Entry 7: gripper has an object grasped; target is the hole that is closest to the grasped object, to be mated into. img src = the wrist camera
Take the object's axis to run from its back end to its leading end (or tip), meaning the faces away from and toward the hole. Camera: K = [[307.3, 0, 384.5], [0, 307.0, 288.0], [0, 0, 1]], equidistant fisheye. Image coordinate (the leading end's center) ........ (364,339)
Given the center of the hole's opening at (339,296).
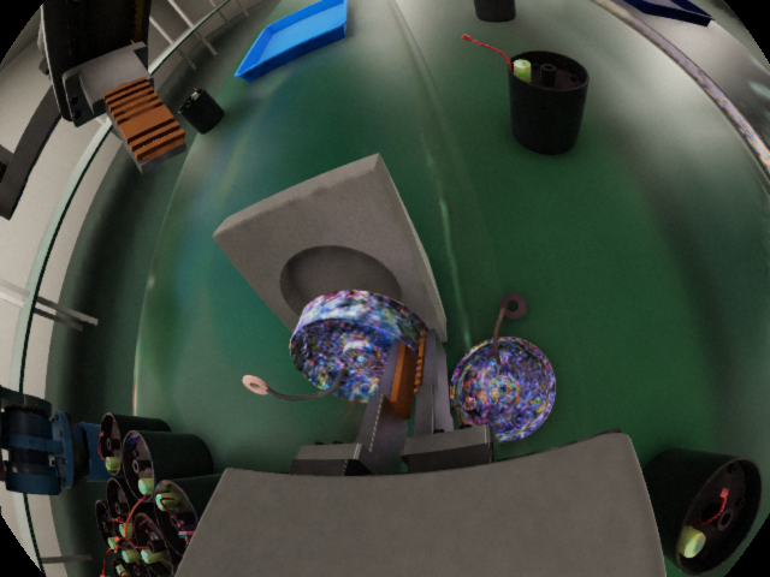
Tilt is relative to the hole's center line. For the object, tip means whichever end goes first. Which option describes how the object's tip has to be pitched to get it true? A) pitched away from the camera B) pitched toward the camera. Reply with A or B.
B
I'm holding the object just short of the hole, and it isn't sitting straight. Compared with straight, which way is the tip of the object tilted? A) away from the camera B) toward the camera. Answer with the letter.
A
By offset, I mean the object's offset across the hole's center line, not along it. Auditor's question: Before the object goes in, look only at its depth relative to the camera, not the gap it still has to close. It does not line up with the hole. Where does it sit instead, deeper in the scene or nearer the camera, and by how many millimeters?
Nearer the camera, 6.3 mm
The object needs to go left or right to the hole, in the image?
Left
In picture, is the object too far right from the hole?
Yes
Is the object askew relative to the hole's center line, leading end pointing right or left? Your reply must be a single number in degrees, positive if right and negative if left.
5
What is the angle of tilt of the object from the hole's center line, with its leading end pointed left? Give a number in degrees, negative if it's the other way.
-5
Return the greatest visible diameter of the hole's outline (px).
124
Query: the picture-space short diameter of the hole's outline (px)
86
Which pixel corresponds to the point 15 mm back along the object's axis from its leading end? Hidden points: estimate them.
(359,361)
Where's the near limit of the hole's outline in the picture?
(347,247)
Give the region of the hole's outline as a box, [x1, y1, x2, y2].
[279, 245, 402, 334]
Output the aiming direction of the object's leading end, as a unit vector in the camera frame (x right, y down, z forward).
[0.15, -0.62, 0.77]
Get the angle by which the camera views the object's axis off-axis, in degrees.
50
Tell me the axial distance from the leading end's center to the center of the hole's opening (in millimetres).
33.8
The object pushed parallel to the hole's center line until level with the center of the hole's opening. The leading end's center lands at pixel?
(371,296)
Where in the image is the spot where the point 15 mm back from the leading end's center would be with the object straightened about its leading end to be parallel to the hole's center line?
(361,362)
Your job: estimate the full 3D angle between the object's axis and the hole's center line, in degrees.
6
